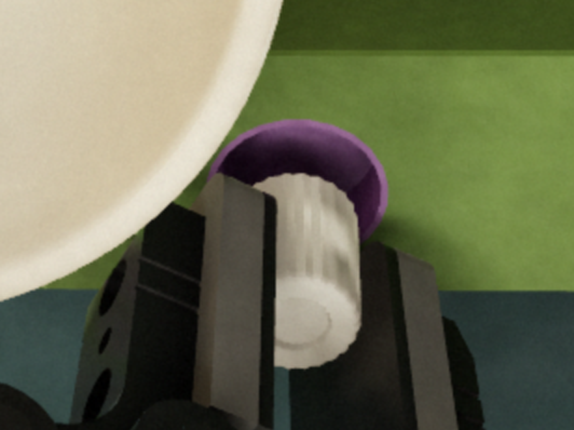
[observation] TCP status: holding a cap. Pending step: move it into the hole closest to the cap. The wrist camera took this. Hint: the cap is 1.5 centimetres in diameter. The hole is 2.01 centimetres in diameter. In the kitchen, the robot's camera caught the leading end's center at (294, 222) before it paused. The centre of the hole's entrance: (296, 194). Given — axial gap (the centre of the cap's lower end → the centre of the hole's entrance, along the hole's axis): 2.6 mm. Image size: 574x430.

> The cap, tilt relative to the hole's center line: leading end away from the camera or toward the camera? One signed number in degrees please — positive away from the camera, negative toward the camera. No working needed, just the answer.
0

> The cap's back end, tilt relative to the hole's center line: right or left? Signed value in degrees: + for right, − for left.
1
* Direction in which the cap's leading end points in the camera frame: [0.00, -0.55, 0.84]
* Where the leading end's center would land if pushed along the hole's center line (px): (294, 208)
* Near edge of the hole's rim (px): (297, 124)
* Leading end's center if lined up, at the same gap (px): (296, 207)
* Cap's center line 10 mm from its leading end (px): (295, 277)

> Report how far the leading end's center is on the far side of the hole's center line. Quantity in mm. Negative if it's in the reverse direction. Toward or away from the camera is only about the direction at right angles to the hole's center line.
2

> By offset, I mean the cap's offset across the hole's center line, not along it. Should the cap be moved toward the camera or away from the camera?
toward the camera
